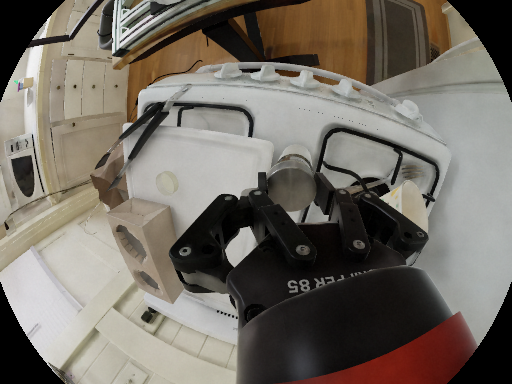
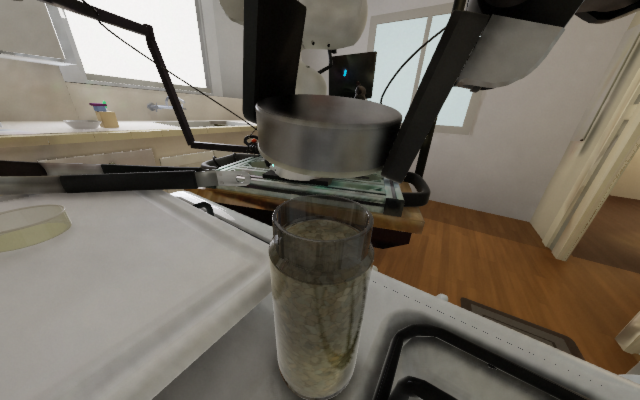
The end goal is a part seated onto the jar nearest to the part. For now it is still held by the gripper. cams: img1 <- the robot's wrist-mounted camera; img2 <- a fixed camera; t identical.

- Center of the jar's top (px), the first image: (292, 177)
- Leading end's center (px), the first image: (290, 183)
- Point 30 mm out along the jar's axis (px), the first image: (290, 187)
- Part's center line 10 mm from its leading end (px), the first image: (290, 189)
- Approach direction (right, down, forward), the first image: [0.24, -0.39, 0.89]
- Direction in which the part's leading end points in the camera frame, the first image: [0.13, -0.53, 0.84]
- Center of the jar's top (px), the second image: (322, 213)
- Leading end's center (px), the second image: (325, 147)
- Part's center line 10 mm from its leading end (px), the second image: (328, 117)
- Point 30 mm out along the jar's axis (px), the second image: (326, 132)
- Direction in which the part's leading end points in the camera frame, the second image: [-0.07, 0.82, 0.57]
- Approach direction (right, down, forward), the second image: [-0.03, 0.91, 0.41]
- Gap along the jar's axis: 24.5 mm
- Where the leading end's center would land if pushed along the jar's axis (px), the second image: (322, 210)
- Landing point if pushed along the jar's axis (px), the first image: (292, 175)

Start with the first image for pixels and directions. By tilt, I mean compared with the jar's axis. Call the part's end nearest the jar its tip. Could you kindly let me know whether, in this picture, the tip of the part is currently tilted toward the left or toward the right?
The tip is tilted toward the left.

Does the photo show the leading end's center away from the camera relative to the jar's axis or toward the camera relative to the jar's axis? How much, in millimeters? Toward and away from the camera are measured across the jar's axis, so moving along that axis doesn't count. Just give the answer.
Toward, 2.0 mm

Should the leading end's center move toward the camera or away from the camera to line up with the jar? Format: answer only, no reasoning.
Away

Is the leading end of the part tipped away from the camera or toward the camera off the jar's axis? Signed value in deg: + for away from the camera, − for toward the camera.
-8
